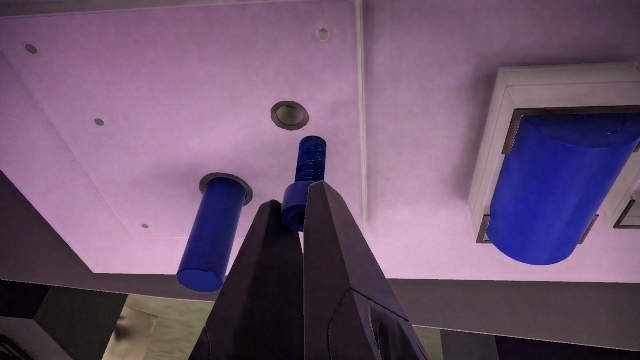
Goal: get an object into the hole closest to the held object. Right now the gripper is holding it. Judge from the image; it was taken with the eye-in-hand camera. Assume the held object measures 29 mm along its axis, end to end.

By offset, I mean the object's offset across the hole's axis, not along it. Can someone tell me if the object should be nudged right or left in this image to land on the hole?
It should be nudged left.
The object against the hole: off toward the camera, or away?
toward the camera
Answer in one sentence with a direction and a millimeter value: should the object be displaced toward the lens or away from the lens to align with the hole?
It should be displaced 3.8 mm away from the lens.
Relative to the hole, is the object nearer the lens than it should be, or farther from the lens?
Nearer
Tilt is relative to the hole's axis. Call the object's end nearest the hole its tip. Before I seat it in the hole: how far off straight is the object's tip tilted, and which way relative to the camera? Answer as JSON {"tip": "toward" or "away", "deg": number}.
{"tip": "toward", "deg": 2}
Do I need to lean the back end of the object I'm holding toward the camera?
Yes.
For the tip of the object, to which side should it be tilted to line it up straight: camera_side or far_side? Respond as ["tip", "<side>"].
["tip", "far_side"]
